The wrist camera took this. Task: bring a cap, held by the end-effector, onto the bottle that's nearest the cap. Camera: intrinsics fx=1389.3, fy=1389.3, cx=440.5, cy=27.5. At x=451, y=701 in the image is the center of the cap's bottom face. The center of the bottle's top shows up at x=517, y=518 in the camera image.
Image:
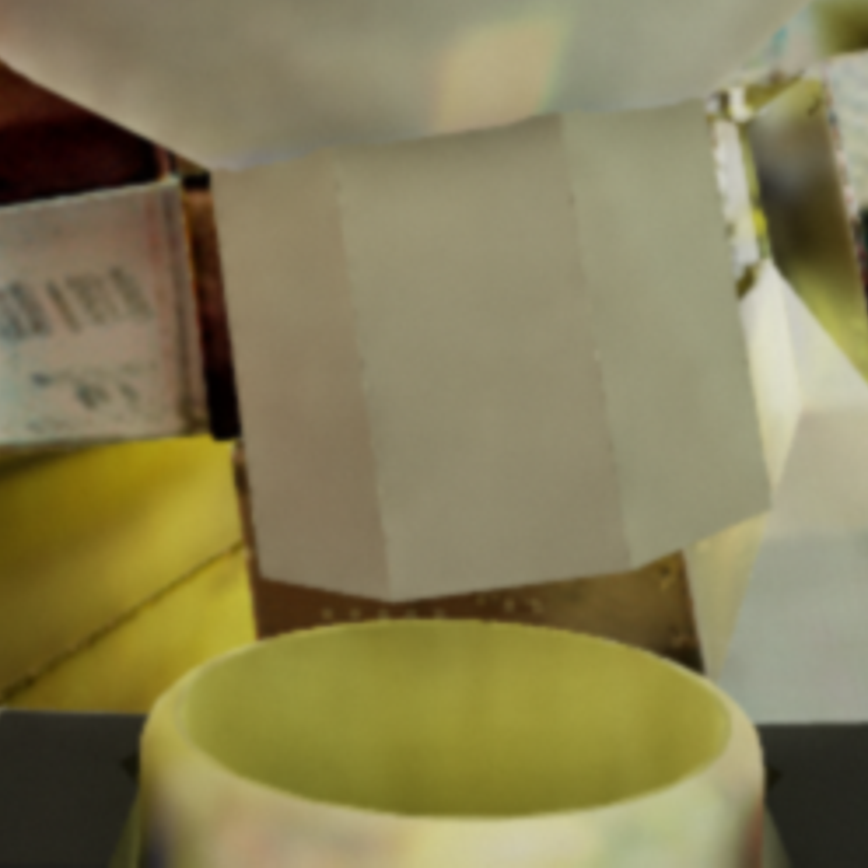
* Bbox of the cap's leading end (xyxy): [143, 613, 763, 837]
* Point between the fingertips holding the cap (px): x=446, y=820
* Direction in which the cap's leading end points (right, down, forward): [0.02, -0.99, 0.13]
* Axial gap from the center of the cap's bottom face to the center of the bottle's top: 10 mm
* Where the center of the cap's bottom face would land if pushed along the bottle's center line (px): x=426, y=520
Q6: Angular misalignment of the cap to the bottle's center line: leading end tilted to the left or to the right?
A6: Right
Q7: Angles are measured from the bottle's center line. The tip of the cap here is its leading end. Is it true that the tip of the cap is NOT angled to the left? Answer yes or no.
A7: yes
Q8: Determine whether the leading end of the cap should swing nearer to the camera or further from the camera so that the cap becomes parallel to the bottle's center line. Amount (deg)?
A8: 0°
